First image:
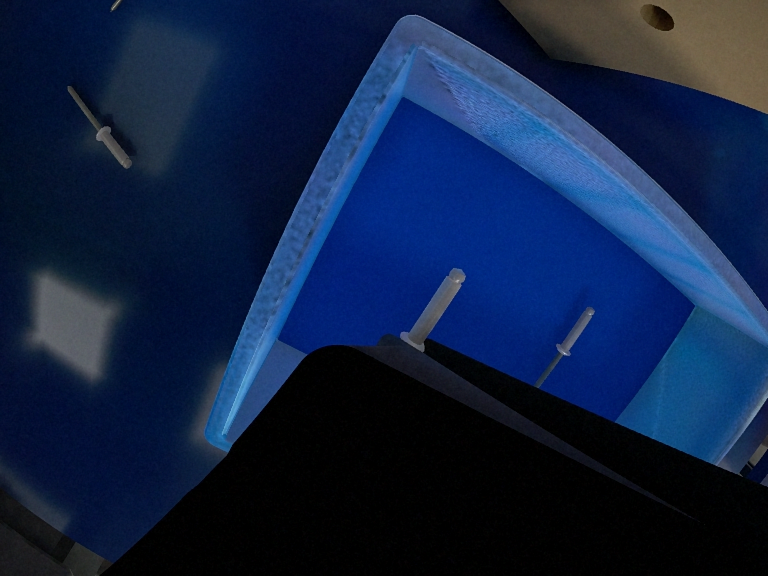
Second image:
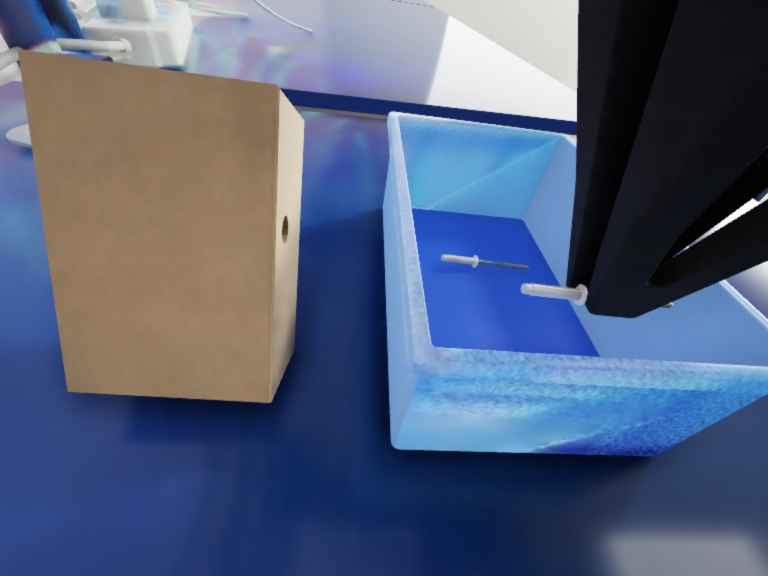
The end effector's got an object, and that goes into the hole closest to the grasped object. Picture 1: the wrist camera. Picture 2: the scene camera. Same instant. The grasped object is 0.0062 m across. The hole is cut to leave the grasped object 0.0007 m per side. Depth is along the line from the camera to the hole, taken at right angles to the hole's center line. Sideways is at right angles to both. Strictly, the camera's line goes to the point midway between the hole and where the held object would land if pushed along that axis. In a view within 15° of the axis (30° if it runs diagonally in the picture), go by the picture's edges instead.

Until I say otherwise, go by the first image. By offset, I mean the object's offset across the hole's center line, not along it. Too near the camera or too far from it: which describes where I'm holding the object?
Too far from it.
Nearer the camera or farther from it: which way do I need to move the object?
Nearer the camera.
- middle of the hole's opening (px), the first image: (657, 17)
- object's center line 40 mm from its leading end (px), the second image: (652, 302)
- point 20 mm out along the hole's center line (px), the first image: (623, 89)
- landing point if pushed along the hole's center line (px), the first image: (613, 3)
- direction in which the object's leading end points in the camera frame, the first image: [0.50, -0.82, -0.28]
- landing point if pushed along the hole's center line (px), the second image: (281, 266)
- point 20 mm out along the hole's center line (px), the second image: (360, 237)
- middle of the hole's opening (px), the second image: (285, 230)
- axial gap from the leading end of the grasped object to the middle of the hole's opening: 65.9 mm
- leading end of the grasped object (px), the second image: (521, 288)
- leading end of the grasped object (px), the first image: (461, 269)
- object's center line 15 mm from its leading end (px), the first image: (419, 332)
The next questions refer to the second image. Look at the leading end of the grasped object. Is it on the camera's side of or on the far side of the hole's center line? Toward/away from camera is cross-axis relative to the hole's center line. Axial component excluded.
camera's side
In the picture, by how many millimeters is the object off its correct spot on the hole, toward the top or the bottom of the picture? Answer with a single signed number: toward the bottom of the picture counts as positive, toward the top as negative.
+9.6 mm
